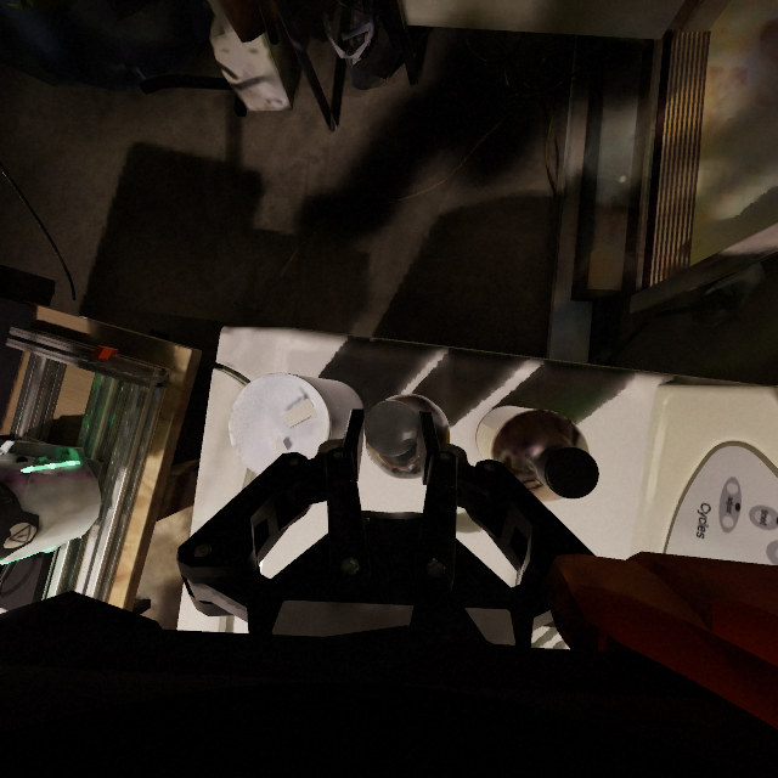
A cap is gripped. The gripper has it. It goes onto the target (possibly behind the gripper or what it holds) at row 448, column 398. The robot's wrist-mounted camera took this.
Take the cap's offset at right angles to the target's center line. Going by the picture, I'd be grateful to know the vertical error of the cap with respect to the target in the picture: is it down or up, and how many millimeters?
Up, 14.3 mm
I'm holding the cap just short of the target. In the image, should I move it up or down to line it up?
down
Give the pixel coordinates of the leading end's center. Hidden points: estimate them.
(391, 425)
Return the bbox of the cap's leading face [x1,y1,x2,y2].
[364, 399, 416, 451]
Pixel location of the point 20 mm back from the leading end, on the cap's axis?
(392, 429)
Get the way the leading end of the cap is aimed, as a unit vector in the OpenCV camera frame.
[-0.03, 0.02, 1.00]
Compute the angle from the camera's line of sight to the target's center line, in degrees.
10°
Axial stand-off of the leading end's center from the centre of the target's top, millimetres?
Unclear from nearly end-on: probably 0 to 10 mm. A look from the side would help.
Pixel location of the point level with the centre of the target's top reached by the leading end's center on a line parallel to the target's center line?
(392, 424)
